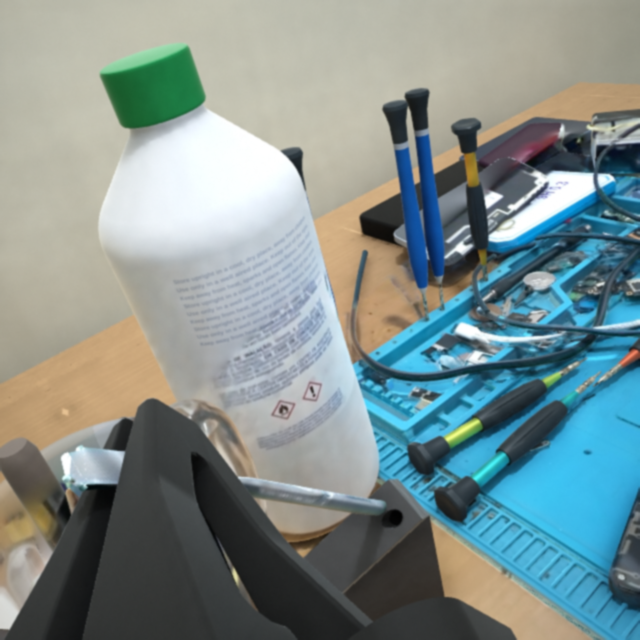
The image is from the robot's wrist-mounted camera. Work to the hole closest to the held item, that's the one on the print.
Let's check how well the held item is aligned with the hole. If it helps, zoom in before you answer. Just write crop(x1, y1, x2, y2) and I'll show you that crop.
crop(310, 450, 410, 550)
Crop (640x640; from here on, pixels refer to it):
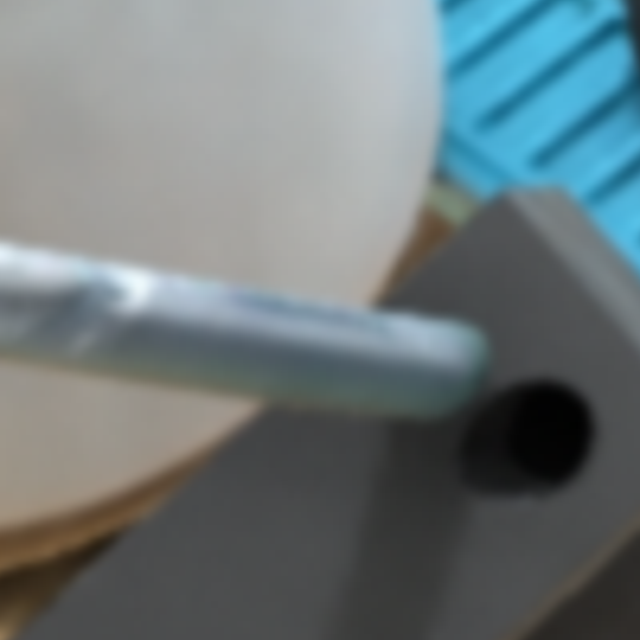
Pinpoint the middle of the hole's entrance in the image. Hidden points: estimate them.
(525, 442)
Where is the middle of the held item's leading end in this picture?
(453, 373)
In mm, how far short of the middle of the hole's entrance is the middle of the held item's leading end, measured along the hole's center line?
Can't tell exactly when looking along the axis: roughly 0 to 11 mm. A side view would help.
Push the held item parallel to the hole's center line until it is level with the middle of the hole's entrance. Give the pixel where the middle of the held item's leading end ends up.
(455, 373)
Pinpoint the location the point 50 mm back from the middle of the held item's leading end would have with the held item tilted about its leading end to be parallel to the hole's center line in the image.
(252, 429)
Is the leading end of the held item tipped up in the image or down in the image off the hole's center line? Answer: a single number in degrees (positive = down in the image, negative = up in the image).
+6
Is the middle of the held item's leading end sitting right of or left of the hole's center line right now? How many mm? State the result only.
left, 3.8 mm
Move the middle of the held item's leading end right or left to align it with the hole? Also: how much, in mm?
right, 3.8 mm
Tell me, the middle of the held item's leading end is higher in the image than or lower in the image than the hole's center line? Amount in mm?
higher, 3.6 mm
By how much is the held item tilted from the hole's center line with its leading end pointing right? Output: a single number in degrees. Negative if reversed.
+9
